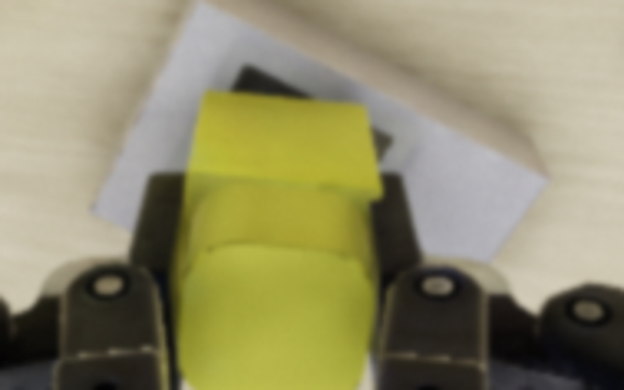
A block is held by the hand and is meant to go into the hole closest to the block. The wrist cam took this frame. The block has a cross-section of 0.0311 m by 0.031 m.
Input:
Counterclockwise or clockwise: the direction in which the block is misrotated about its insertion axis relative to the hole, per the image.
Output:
counterclockwise
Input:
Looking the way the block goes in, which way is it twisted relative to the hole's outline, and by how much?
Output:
Counterclockwise, 22°
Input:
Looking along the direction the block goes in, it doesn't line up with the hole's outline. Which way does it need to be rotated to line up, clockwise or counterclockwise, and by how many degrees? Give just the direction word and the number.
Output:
clockwise 22
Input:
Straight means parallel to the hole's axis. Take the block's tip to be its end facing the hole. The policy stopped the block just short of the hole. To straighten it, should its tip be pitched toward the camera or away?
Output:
Its tip should be pitched toward the camera.
